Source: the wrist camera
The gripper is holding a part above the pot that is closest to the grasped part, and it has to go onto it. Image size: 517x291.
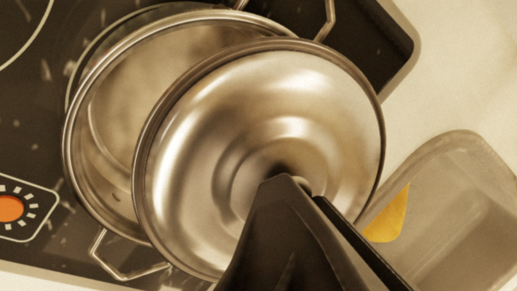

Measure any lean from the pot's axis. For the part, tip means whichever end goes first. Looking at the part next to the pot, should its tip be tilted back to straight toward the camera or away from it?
Its tip should be tilted back toward the camera.

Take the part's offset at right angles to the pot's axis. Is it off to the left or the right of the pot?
right

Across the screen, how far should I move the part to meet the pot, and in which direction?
13 mm to the left

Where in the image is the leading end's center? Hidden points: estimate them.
(271, 173)

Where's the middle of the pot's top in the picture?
(214, 149)

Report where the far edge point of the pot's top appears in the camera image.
(264, 226)

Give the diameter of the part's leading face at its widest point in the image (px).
270 px

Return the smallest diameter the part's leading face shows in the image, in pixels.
228 px

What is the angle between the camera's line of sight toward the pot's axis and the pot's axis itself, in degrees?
37°

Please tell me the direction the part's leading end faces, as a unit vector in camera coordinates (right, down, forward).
[-0.41, -0.44, 0.80]

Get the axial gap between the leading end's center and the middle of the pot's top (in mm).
22 mm

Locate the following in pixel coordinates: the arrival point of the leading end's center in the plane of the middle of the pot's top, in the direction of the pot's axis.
(249, 140)

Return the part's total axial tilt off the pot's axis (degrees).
10°
